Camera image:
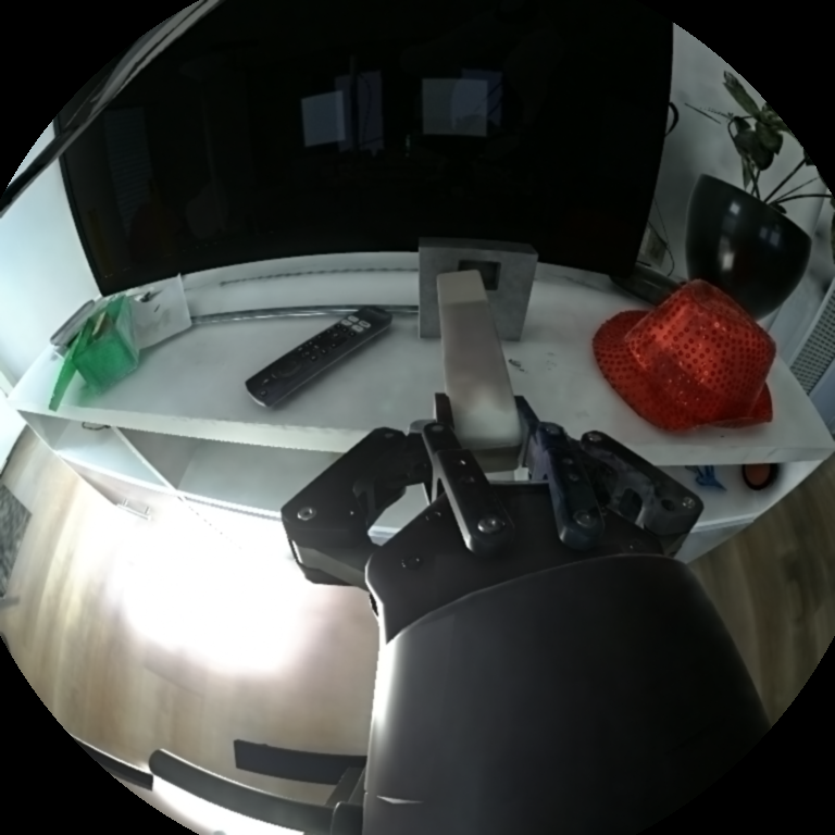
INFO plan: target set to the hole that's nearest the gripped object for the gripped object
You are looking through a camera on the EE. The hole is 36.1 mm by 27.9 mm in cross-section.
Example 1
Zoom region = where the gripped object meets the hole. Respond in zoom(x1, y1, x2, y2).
zoom(340, 230, 530, 420)
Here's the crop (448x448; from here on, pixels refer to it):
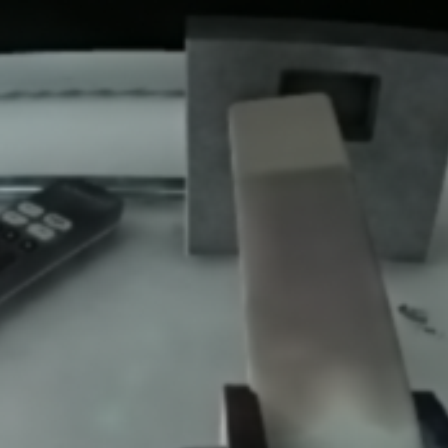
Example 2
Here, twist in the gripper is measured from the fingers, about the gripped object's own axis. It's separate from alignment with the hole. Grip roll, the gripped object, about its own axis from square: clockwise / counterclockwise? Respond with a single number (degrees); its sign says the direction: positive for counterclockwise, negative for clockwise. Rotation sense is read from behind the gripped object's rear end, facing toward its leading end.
+11
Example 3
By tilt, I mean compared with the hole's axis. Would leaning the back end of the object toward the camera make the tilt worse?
No
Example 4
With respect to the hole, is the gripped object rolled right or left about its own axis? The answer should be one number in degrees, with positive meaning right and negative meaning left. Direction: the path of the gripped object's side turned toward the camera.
-10
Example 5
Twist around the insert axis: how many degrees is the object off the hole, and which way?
10°, counterclockwise
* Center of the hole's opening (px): (328, 106)
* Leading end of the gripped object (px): (282, 128)
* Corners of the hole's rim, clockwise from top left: (280, 68), (382, 75), (372, 142), (275, 137)
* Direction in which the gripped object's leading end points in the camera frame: [0.02, -0.80, 0.60]
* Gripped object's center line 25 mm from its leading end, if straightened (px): (288, 162)
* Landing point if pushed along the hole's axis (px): (278, 108)
